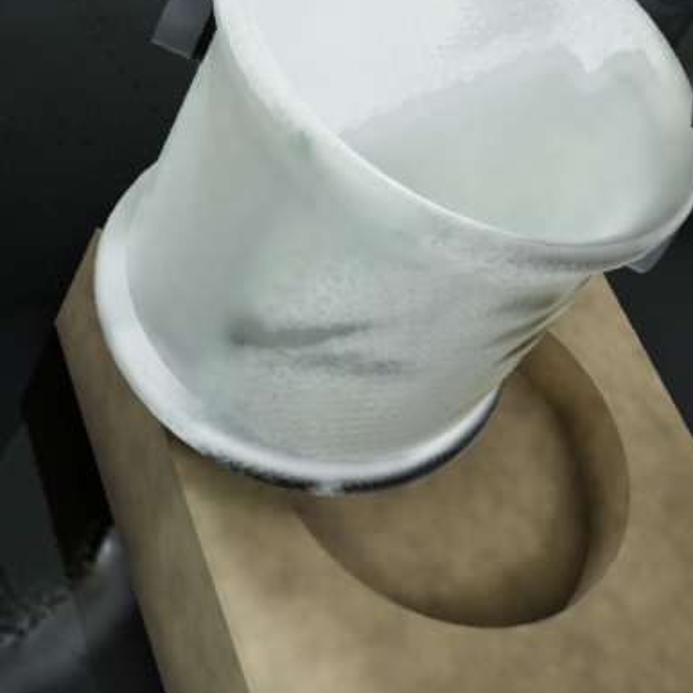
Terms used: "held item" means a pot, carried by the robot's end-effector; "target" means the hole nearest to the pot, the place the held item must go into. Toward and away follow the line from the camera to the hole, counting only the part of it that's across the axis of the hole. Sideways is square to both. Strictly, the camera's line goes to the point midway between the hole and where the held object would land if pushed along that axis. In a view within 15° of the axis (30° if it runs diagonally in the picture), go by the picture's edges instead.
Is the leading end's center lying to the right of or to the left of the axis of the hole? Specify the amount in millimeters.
30 mm left

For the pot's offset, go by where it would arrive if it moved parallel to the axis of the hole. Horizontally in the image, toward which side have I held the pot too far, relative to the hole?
The left.

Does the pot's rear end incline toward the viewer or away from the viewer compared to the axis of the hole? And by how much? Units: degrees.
2 deg toward

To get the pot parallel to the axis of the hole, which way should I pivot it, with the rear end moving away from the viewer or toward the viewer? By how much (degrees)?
2 deg away
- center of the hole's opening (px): (458, 433)
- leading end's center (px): (310, 310)
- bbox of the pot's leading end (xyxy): [93, 150, 496, 500]
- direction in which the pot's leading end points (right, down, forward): [-0.50, 0.59, 0.63]
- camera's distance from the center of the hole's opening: 20.4 cm
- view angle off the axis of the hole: 42 deg
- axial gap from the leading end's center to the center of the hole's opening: 7 mm
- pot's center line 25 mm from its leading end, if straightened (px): (376, 211)
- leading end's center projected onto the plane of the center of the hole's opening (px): (294, 335)
